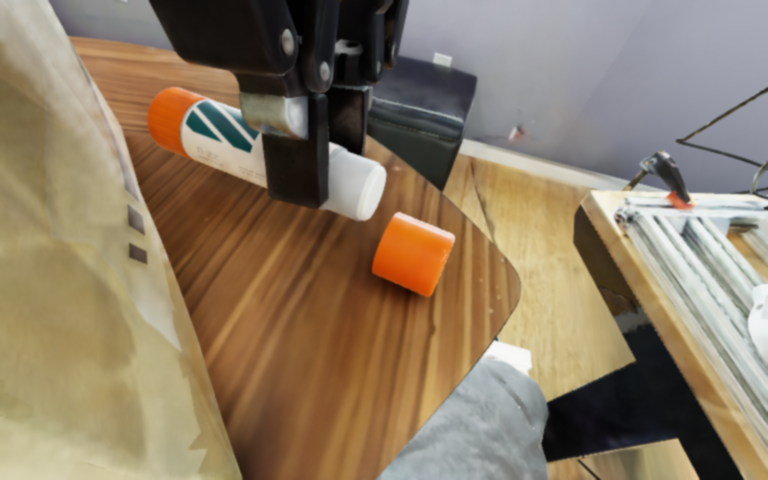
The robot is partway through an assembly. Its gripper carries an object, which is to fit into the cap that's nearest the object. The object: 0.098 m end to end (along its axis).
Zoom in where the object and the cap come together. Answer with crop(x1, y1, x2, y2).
crop(170, 40, 490, 360)
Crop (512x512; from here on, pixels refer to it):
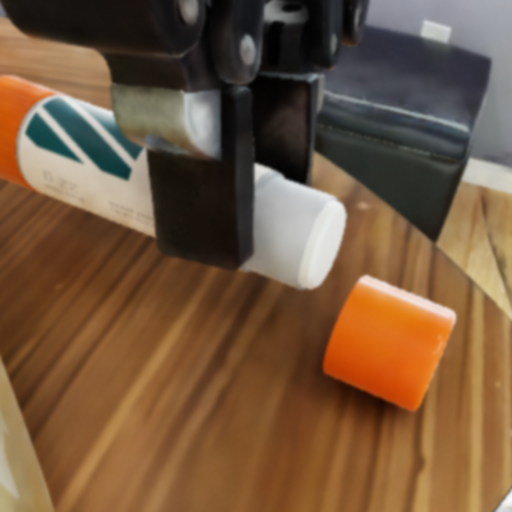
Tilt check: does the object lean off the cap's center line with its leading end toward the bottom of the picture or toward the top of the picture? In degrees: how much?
1° up
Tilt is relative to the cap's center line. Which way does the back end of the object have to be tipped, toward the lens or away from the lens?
Away from the lens
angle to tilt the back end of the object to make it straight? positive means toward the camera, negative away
-2°
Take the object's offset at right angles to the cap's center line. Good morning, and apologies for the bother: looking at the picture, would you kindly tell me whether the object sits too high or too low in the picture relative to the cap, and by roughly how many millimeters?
Too high, by 16.4 mm
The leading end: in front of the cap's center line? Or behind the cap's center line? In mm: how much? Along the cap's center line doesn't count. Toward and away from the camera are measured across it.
Unclear from this view: probably between 8.0 mm in front and 3.0 mm behind. I'd look again from closer, or from another side.
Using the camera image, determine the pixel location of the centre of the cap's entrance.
x=345, y=324
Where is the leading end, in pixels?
x=330, y=248
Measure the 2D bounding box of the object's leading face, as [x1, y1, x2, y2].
[311, 204, 348, 291]
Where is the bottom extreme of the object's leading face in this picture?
x=314, y=291
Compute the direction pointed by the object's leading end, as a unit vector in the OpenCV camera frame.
[0.92, 0.36, -0.15]
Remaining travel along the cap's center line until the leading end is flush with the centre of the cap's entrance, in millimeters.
9.8 mm
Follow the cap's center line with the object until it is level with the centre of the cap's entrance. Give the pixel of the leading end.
x=366, y=263
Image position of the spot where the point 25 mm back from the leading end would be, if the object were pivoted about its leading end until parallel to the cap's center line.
x=243, y=213
